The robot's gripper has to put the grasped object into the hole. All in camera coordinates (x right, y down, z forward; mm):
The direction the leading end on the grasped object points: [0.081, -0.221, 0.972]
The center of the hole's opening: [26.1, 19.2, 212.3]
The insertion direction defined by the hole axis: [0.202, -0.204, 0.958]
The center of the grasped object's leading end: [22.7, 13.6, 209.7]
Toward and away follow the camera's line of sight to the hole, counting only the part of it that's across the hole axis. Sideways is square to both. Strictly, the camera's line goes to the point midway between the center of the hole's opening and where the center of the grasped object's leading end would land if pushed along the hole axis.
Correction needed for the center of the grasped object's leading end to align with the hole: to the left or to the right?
right
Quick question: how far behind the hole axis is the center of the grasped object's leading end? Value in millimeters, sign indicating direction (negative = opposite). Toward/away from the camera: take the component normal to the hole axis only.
-5.0
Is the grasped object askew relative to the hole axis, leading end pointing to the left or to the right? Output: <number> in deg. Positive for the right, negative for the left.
-7.0
